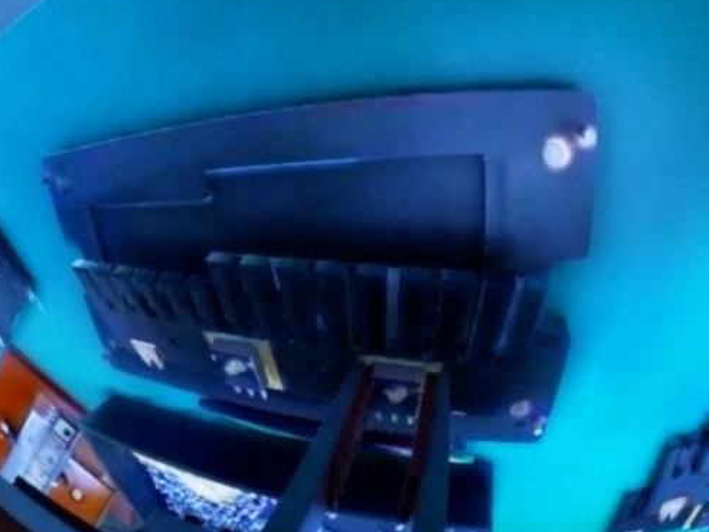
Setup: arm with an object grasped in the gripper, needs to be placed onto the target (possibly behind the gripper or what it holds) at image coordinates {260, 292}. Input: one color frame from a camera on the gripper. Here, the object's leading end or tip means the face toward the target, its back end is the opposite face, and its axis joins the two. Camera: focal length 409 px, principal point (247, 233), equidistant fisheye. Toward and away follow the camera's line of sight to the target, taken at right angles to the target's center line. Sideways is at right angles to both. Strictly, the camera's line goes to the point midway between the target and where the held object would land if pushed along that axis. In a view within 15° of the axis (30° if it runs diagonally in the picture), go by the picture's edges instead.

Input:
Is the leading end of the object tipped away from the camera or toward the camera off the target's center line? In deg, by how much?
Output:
toward, 10°
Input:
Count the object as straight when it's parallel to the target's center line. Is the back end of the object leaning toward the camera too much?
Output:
No
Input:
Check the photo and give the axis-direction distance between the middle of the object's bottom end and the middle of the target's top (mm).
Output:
13.4 mm
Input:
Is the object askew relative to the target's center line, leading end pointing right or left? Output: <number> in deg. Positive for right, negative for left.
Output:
-11
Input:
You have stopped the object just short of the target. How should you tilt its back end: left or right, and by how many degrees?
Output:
Left, 11°
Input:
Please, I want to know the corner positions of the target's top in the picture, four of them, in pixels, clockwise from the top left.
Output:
(40, 157), (596, 89), (539, 444), (111, 368)
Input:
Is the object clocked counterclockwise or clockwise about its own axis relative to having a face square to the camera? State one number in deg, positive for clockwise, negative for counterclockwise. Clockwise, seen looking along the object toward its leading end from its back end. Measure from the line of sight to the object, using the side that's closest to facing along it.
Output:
-26
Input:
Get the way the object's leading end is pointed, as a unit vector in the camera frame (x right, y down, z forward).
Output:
[0.38, -0.59, 0.71]
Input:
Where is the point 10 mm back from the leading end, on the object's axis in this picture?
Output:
(259, 356)
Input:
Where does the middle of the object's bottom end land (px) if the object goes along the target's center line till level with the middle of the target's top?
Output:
(287, 310)
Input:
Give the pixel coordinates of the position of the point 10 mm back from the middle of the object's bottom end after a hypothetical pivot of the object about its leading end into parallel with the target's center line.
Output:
(257, 350)
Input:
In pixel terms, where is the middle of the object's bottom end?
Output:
(270, 332)
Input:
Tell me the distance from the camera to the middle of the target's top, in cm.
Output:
14.4 cm
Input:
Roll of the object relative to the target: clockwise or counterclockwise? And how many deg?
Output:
clockwise, 4°
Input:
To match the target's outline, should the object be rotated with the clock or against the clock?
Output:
against
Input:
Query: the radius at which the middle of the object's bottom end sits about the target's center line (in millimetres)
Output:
11.6 mm
